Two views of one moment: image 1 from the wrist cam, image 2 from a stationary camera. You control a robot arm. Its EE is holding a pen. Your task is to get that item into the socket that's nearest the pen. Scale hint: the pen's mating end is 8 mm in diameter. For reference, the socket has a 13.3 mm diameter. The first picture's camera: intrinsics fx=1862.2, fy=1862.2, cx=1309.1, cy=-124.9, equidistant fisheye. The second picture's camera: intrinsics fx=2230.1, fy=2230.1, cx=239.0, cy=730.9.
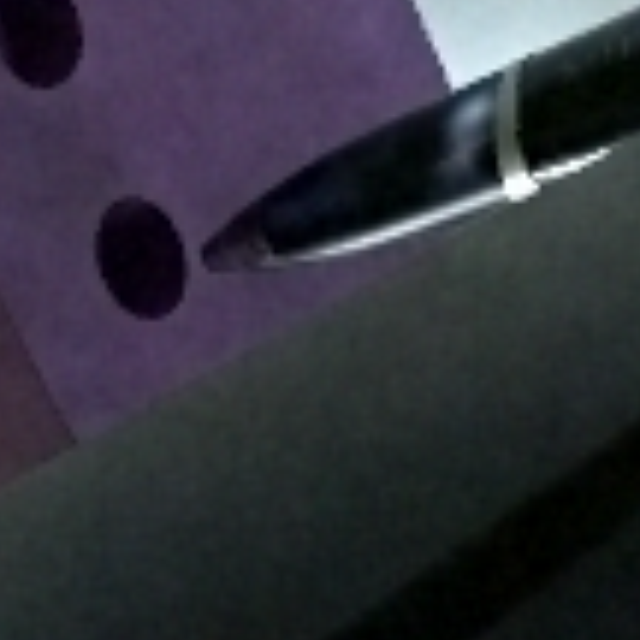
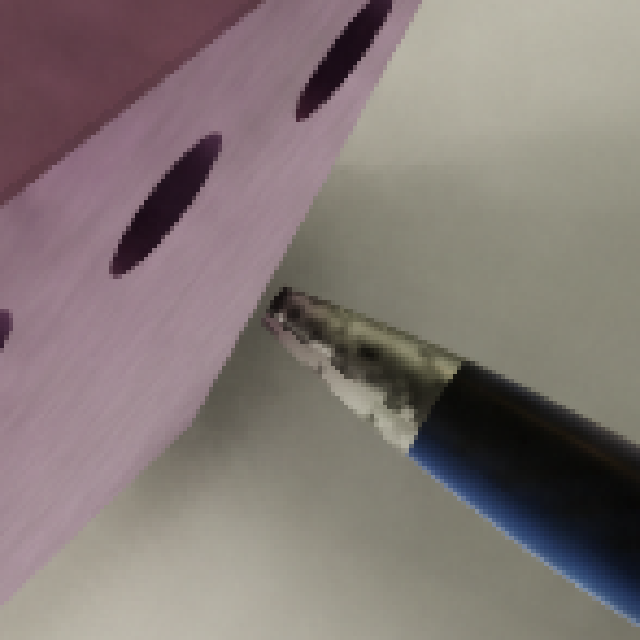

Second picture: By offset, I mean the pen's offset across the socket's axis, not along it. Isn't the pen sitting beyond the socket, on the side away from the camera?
No

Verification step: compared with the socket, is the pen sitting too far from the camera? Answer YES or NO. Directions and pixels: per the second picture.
NO

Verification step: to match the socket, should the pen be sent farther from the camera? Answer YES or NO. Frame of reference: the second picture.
YES

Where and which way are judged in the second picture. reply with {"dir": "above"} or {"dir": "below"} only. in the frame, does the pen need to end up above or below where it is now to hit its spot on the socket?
{"dir": "above"}

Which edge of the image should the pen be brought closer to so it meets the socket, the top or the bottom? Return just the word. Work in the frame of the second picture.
top

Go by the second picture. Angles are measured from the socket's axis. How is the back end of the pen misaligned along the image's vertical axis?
Tilted up

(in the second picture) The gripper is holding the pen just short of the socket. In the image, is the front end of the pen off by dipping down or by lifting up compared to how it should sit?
down

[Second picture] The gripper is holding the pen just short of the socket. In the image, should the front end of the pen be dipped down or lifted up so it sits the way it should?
up
